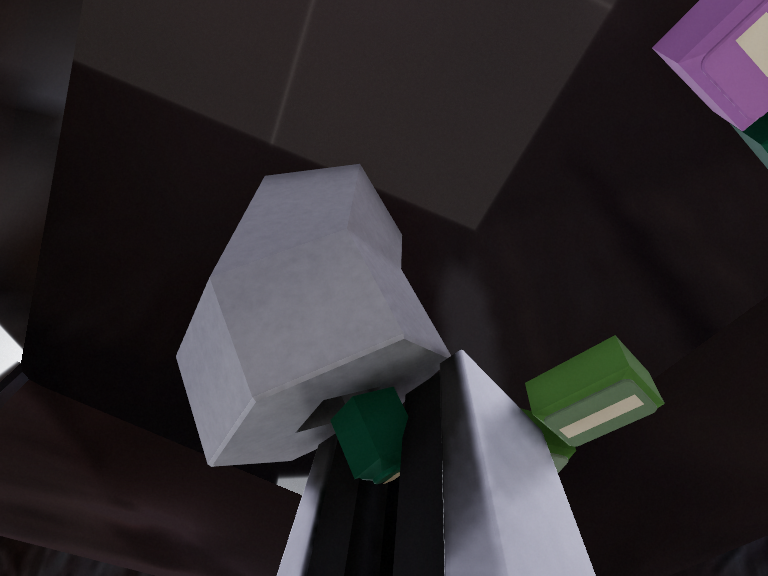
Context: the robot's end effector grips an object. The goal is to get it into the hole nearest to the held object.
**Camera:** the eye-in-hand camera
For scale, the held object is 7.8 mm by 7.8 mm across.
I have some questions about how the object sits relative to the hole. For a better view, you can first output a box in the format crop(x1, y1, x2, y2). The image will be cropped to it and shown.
crop(220, 290, 470, 540)
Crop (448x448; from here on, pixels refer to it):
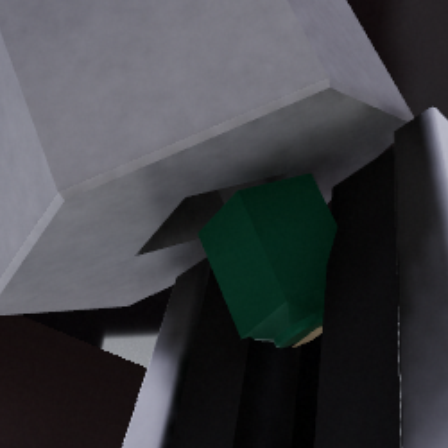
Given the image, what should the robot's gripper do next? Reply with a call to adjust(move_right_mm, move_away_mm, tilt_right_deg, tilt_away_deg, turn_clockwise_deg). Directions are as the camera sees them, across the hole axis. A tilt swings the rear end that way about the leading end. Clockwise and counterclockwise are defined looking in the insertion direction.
adjust(-3.7, 1.6, 1, 0, 0)
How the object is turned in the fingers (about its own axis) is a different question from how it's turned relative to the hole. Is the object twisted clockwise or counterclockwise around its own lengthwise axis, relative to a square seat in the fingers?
Counterclockwise
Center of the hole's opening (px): [212, 214]
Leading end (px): [254, 203]
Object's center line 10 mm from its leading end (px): [304, 313]
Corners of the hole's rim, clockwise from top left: [185, 197], [290, 172], [235, 228], [134, 256]
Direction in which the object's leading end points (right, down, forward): [-0.42, -0.79, 0.44]
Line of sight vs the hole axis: 74°
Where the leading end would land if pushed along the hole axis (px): [248, 190]
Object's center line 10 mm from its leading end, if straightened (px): [305, 312]
